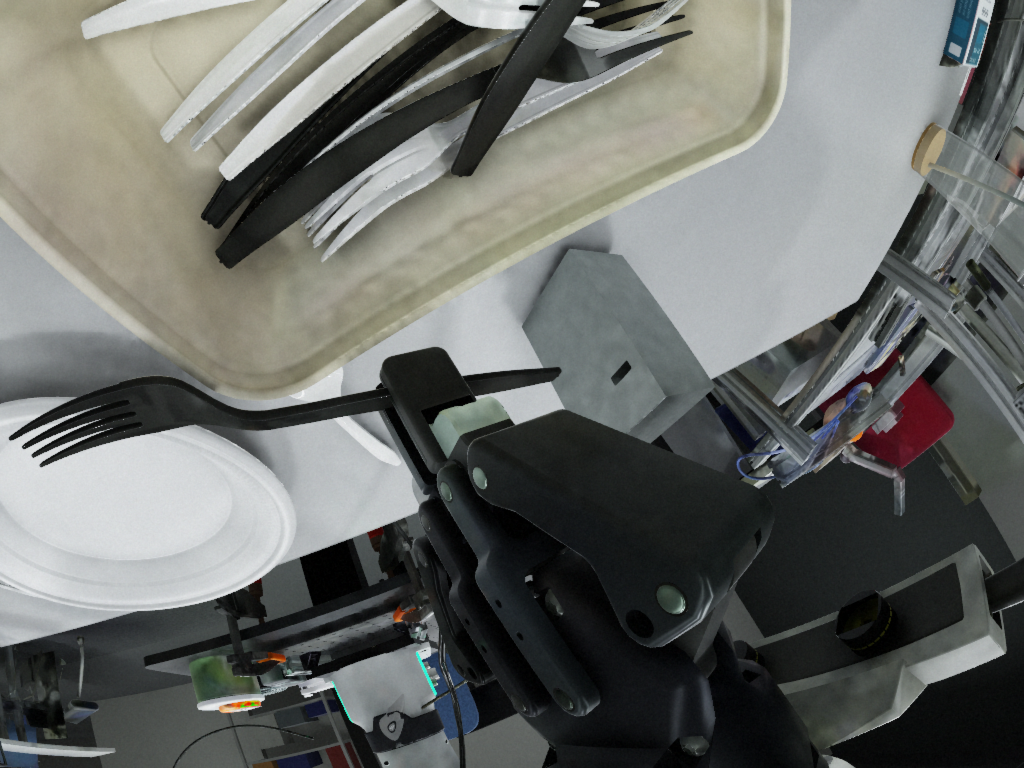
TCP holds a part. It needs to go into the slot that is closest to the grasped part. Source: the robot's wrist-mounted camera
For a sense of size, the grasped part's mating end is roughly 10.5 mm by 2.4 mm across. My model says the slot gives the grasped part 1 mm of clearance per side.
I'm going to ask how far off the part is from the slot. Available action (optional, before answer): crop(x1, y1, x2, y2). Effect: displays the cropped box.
crop(420, 280, 640, 500)
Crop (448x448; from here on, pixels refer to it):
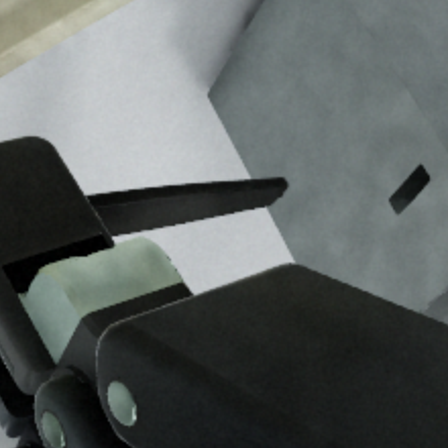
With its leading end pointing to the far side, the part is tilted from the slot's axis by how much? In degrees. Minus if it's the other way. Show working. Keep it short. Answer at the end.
If it were straight, the part would be seen about 51° from end-on
It's seen about 51° from end-on
Its rear end leans 51 - 51 = 0°
So: 0
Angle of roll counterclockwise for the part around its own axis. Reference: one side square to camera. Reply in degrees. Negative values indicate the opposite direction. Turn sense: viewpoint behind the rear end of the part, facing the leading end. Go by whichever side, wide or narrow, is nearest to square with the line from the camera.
25
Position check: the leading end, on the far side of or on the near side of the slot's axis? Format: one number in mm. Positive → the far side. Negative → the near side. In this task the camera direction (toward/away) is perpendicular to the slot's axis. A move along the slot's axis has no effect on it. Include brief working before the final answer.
Leading end at (281, 190), slot at (409, 190)
Gap along the axis ≈ 30.3 mm
Pushed straight in, it lands at (396, 178)
Its miss has a component of 11.5 px to the far side
Scale that way ≈ 3.54 px/mm
Offset = 11.5 / 3.54 = 3.2 mm
So: 3.2
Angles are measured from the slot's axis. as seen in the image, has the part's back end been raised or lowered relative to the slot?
it's been lowered.
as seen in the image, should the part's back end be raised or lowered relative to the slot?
it should be raised.
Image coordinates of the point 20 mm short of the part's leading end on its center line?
(191, 205)
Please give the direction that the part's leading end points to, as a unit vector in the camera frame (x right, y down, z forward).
[0.83, -0.14, 0.54]
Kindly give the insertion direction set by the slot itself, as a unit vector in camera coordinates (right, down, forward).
[0.84, -0.10, 0.54]
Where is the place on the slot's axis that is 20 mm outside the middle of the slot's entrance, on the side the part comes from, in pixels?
(336, 199)
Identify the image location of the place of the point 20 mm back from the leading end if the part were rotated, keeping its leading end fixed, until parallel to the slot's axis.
(190, 201)
